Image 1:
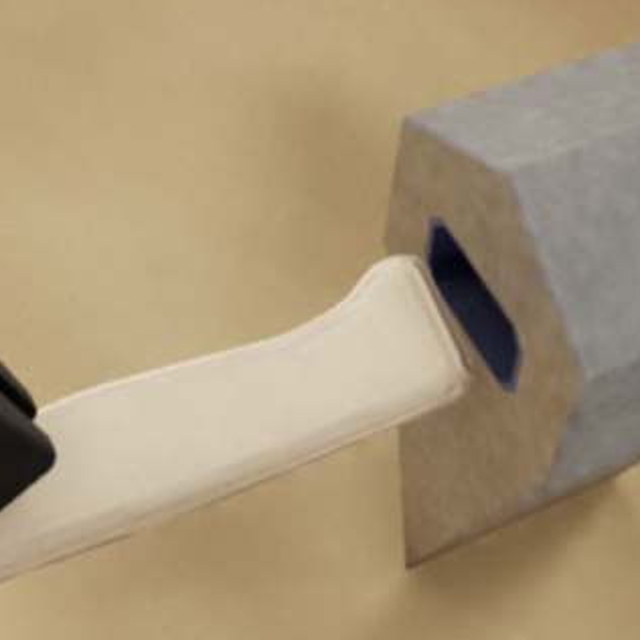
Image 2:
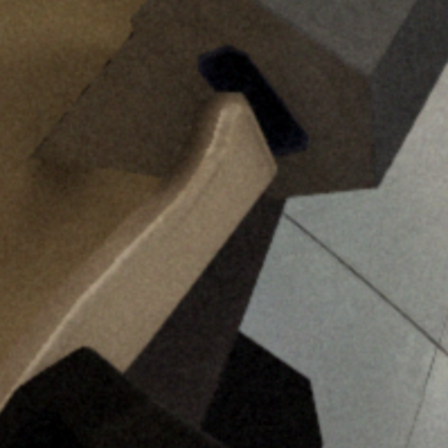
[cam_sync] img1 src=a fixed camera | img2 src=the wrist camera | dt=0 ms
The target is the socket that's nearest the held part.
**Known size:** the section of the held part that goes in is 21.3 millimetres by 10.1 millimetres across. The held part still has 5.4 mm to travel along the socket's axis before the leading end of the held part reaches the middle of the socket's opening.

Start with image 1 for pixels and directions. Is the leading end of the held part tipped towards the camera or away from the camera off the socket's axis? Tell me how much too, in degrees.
4° towards
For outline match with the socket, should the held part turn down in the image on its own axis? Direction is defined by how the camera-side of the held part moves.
no
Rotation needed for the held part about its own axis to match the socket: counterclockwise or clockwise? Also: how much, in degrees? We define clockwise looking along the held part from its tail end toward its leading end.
17° counterclockwise
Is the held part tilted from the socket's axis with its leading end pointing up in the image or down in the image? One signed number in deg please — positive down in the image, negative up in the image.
0
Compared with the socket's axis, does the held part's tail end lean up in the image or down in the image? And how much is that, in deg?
0°
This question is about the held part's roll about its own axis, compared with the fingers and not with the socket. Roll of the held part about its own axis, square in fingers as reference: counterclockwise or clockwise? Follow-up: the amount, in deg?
15° clockwise
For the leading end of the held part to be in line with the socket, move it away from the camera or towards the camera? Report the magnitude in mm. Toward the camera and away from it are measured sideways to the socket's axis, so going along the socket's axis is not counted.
1.7 mm away
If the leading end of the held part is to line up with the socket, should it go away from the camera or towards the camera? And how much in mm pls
1.7 mm away
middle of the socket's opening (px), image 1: (472, 304)
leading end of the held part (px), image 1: (445, 322)
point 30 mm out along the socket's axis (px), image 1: (278, 377)
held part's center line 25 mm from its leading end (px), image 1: (278, 386)
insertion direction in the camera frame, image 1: [0.86, -0.33, 0.38]
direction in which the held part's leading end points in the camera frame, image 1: [0.89, -0.34, 0.31]
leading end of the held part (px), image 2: (248, 128)
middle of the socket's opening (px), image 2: (253, 103)
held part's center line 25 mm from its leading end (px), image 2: (171, 222)
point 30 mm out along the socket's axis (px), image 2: (171, 217)
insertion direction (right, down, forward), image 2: [0.56, -0.77, 0.30]
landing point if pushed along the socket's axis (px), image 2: (262, 109)
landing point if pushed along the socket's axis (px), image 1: (479, 309)
